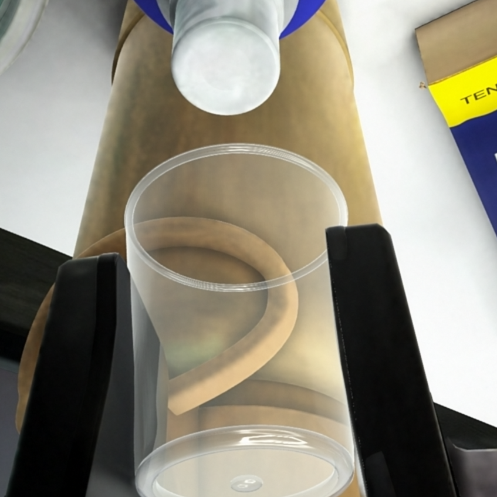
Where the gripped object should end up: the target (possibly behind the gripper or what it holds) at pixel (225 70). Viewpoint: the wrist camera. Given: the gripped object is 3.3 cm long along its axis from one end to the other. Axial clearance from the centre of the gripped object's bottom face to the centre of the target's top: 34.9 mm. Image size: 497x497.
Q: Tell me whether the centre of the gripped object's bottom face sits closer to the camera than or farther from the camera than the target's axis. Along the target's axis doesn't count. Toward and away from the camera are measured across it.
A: Farther

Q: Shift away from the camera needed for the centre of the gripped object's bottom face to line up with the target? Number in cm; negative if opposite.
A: -0.11

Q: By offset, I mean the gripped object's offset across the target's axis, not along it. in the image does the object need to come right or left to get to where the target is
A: left

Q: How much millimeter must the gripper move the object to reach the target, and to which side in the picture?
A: 1.8 mm to the left

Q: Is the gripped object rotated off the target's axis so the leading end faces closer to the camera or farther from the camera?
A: Closer

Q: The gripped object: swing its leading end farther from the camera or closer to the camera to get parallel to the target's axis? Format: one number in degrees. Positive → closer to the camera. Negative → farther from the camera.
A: -7

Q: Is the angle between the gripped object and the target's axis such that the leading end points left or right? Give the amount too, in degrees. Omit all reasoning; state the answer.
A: Left, 1 degree

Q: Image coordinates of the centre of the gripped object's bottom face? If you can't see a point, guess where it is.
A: x=237, y=223

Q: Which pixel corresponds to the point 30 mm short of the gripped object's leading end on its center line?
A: x=245, y=454

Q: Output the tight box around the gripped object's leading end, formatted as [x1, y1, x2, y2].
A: [124, 142, 347, 287]

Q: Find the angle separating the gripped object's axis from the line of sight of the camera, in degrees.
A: 50 degrees

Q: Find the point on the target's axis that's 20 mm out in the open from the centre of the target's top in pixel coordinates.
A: x=224, y=144

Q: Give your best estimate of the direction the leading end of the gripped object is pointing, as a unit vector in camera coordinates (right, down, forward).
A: [-0.08, -0.77, 0.63]

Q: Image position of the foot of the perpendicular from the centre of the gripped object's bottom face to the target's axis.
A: x=223, y=216

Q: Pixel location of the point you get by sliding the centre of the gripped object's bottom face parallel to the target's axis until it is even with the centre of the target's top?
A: x=237, y=76

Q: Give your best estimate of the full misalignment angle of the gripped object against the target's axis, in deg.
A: 7 degrees
